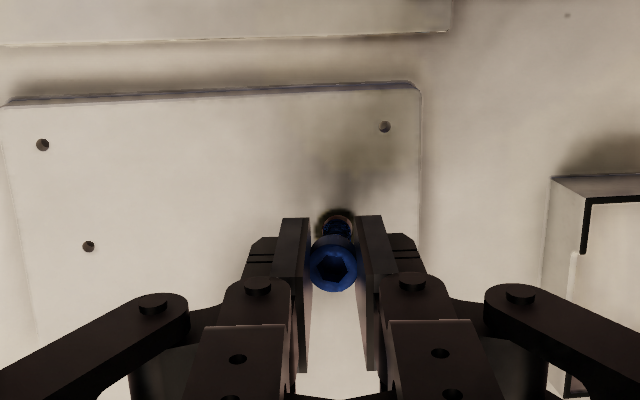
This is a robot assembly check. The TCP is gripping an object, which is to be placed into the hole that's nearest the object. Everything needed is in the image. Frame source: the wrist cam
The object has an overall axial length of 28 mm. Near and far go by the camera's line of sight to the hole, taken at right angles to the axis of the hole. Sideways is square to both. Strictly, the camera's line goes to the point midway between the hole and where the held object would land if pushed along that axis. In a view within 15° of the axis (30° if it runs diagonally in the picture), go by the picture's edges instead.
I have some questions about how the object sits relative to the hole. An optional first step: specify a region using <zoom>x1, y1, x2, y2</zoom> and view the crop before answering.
<zoom>300, 180, 400, 280</zoom>
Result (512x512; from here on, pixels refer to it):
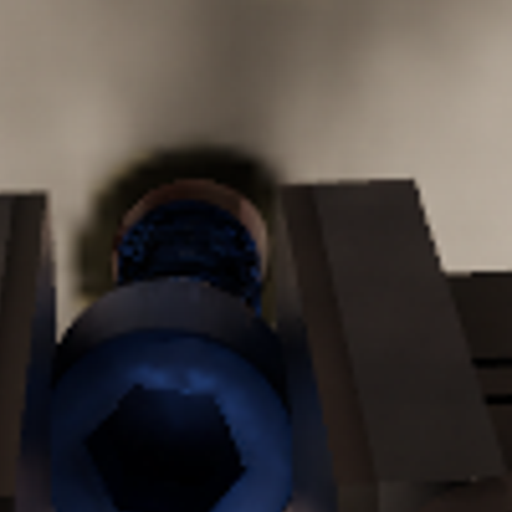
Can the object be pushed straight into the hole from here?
Not yet. Swing the object's back end 9° right and 6° farther from the camera, pivoting on its leading end. Then slide it straight in.
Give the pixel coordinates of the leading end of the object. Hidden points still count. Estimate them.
(189, 264)
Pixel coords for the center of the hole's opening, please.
(192, 258)
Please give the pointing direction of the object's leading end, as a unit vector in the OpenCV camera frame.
[0.06, -0.27, 0.96]
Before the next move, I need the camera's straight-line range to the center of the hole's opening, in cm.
17.7 cm
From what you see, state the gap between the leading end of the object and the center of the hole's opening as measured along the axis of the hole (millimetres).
1.0 mm
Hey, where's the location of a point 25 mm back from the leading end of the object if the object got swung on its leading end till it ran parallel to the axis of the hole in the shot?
(265, 449)
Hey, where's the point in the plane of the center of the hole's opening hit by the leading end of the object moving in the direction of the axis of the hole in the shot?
(186, 257)
